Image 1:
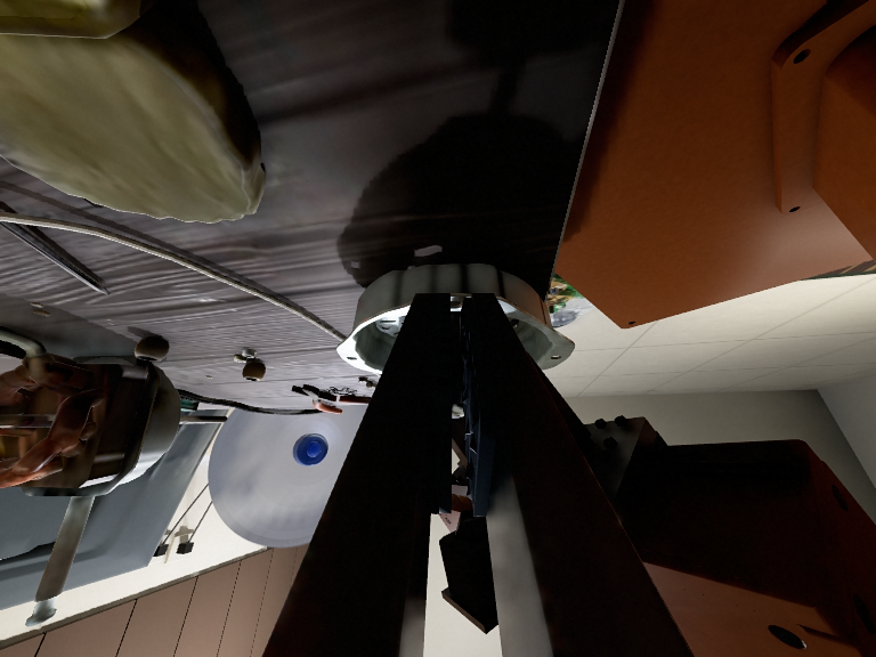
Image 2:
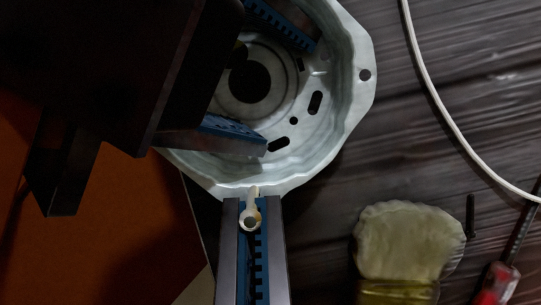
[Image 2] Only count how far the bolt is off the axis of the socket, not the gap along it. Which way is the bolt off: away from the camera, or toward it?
toward

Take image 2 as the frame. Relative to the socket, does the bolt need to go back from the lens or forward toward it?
Back from the lens, 3.1 mm.

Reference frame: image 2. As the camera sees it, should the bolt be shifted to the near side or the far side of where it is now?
the far side
